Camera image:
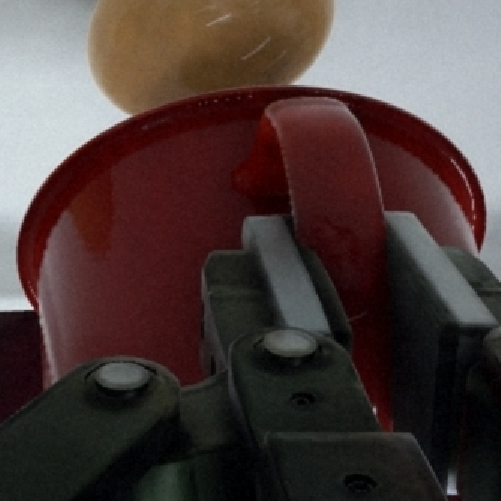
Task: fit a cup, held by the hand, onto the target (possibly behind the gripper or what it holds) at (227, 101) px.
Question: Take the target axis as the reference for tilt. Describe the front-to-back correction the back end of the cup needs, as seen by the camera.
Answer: Leaning away from the camera
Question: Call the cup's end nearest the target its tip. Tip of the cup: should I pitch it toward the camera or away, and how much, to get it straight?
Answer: Toward, 16°
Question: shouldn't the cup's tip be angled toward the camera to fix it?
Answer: yes
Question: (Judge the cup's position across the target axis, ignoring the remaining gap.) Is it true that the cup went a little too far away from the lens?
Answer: No
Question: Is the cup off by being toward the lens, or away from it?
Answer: Toward the lens, 4.1 mm.
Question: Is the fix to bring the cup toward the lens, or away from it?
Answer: Away from the lens, 4.1 mm.
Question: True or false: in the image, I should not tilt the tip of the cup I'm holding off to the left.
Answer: True
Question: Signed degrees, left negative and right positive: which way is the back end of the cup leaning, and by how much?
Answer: +2°
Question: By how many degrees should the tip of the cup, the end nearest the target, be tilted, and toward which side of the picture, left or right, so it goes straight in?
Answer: 2° to the right
